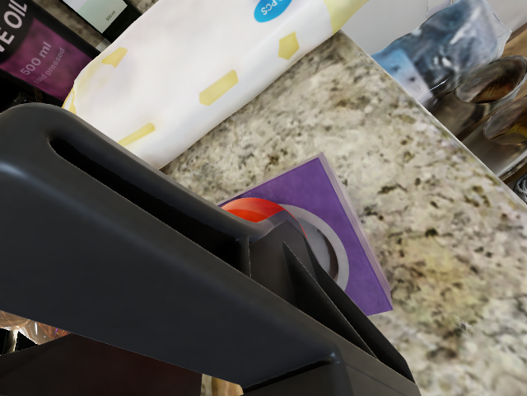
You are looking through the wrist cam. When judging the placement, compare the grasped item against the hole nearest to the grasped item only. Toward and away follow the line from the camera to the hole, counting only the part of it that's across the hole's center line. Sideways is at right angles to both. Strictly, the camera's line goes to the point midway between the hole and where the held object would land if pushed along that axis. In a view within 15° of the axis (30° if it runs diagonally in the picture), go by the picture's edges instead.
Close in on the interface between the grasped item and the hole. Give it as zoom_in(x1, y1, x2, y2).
zoom_in(150, 156, 390, 396)
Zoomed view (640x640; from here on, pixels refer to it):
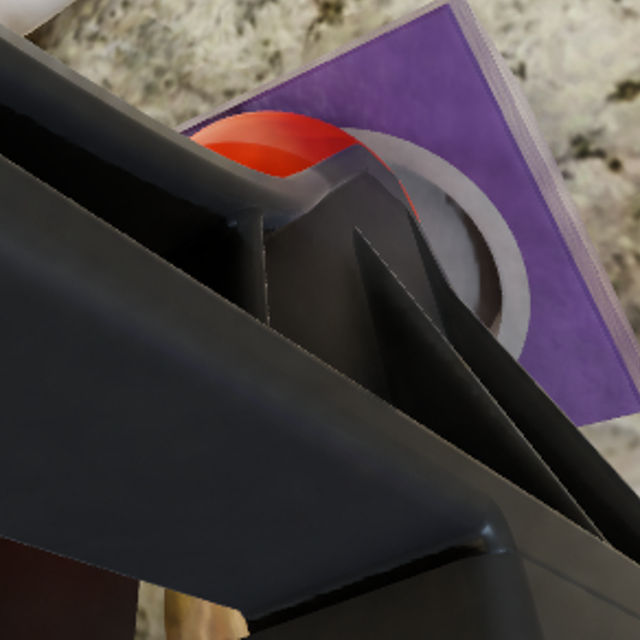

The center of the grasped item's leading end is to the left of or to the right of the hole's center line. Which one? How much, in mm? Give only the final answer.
Left, 16.1 mm

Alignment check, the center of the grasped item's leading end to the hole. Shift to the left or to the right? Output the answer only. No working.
Right

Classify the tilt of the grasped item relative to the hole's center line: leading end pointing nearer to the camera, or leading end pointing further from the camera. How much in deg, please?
Further, 4.4°

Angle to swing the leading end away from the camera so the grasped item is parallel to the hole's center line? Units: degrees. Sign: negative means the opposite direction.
-4.4

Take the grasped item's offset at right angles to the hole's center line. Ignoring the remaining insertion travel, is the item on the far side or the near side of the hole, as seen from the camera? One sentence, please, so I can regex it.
It is on the near side.

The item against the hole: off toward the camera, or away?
toward the camera

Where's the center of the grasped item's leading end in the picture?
x=280, y=252

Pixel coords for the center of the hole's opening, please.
x=353, y=290

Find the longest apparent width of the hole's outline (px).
294 px

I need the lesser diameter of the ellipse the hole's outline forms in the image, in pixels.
248 px

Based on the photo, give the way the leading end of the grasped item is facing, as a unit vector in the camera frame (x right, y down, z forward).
[0.26, -0.23, 0.94]

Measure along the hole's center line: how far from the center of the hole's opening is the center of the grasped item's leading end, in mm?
4.9 mm

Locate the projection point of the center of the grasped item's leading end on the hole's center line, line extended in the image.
x=347, y=302

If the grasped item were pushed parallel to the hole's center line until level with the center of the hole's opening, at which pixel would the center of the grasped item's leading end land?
x=288, y=242

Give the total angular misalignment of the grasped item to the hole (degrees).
4.4°
